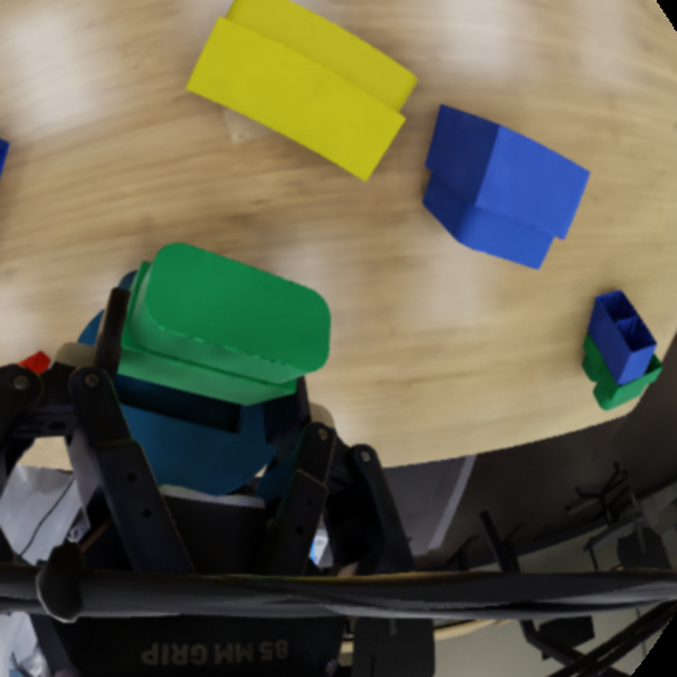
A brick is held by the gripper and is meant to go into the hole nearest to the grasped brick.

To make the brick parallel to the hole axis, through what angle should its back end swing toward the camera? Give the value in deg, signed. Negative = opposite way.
-3

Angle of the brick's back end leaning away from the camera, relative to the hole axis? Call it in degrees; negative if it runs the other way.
-3

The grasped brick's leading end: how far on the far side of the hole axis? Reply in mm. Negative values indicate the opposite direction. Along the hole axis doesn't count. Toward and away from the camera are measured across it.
5.4

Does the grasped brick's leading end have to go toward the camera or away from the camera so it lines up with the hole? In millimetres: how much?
5.4 mm toward

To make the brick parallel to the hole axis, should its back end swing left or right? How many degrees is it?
13 degrees left

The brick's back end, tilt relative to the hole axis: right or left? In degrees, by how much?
13 degrees right

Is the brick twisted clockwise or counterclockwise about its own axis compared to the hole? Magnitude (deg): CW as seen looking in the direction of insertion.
4 degrees counterclockwise

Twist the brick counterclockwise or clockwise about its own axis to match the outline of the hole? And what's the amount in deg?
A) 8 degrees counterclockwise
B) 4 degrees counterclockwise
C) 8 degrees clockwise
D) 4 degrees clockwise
D
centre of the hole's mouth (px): (181, 384)
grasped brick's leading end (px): (187, 354)
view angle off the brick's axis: 23 degrees

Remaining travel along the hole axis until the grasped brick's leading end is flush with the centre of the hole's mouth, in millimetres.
Can't tell exactly from this far: roughly 19 to 39 mm. A closer look would help.
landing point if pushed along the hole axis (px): (181, 373)
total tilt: 14 degrees
